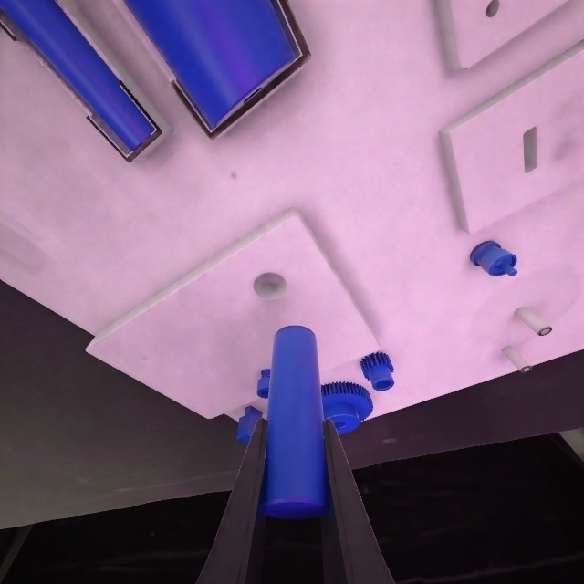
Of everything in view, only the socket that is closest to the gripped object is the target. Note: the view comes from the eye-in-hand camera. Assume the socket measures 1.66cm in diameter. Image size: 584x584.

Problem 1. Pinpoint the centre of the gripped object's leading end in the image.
(294, 339)

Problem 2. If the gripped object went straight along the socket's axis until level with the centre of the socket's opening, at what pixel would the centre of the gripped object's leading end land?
(290, 279)

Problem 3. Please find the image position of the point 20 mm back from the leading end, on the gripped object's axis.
(294, 388)

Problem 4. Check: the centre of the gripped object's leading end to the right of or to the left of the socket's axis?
Right

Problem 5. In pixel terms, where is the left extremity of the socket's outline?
(253, 287)

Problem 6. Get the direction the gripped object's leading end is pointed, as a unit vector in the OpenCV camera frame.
[0.01, -0.61, 0.79]

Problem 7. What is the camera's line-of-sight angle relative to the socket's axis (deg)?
35

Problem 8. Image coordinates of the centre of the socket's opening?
(270, 286)

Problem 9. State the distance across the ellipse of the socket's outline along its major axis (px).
33

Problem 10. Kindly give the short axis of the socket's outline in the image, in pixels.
27

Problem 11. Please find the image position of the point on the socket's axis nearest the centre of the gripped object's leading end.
(267, 347)

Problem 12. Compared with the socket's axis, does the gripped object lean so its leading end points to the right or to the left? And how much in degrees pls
3° right

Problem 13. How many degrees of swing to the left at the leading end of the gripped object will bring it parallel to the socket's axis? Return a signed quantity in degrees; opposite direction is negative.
+3

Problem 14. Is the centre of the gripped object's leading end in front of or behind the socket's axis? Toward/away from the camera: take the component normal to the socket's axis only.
In front

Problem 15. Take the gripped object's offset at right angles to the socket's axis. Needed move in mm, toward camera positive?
-4.3 mm

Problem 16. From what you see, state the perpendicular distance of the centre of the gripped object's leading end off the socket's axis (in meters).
0.0112
